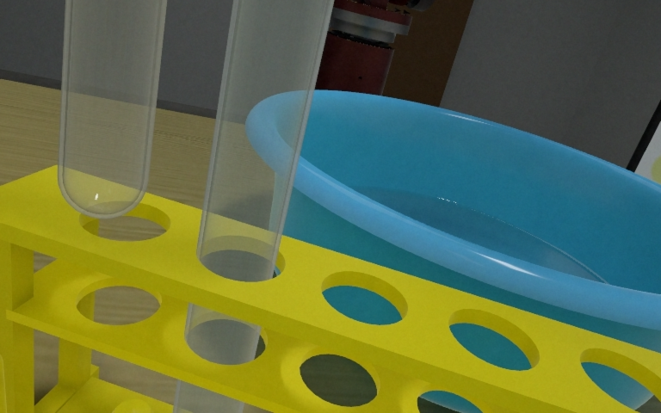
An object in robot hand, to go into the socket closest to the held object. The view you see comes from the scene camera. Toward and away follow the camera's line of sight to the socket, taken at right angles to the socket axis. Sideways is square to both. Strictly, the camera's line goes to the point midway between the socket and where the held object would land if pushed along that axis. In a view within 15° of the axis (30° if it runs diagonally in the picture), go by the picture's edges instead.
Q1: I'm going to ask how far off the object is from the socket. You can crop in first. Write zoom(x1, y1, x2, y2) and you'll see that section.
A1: zoom(0, 0, 340, 340)
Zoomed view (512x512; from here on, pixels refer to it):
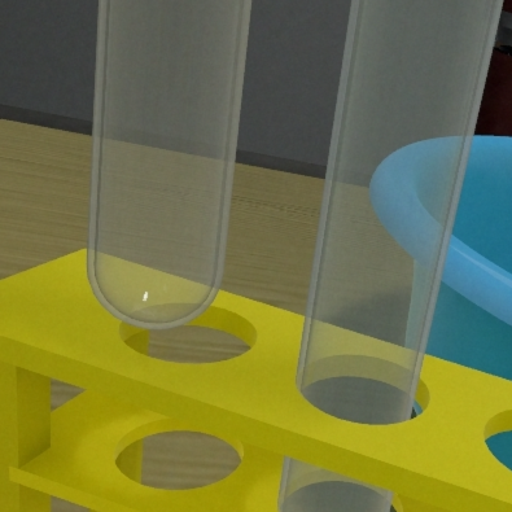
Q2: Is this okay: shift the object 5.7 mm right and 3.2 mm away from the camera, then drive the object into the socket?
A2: No. Swing the object's back end 6° toward the camera, pivoting on its bottom. Then make that move, and slide it straight in.
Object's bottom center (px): (152,325)
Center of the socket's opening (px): (190,331)
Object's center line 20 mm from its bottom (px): (162,204)
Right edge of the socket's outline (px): (257,334)
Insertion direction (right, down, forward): [-0.23, 0.89, 0.39]
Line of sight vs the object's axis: 69°
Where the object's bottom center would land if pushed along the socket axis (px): (152,338)
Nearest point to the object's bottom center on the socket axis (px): (191,318)
